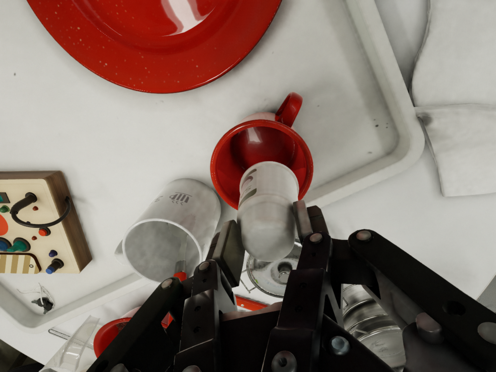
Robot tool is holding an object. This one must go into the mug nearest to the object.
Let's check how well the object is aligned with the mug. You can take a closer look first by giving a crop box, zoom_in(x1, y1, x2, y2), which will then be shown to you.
zoom_in(170, 70, 370, 270)
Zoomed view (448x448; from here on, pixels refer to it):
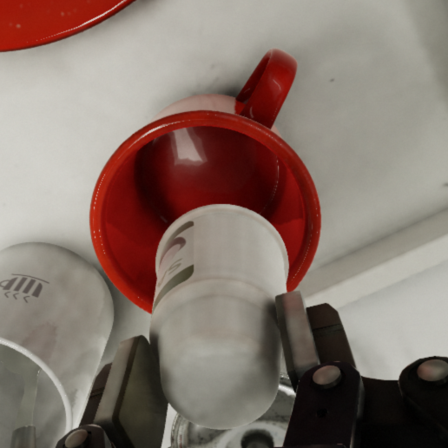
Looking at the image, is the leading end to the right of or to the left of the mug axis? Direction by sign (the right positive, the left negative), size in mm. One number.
7.8
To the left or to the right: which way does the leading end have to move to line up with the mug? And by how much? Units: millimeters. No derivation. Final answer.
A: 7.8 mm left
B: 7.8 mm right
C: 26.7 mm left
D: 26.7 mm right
A
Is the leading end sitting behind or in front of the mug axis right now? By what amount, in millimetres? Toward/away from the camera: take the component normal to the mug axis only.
0.0 mm
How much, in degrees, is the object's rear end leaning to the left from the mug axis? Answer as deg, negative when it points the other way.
-1
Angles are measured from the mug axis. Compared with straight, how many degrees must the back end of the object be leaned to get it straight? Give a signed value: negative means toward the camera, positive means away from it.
-2°
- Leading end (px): (221, 264)
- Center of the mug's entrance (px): (203, 229)
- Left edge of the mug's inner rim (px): (99, 221)
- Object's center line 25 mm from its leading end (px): (220, 299)
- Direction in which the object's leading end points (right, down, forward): [0.08, -0.43, 0.90]
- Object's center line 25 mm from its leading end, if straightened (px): (220, 297)
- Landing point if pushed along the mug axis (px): (222, 231)
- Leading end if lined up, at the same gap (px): (199, 262)
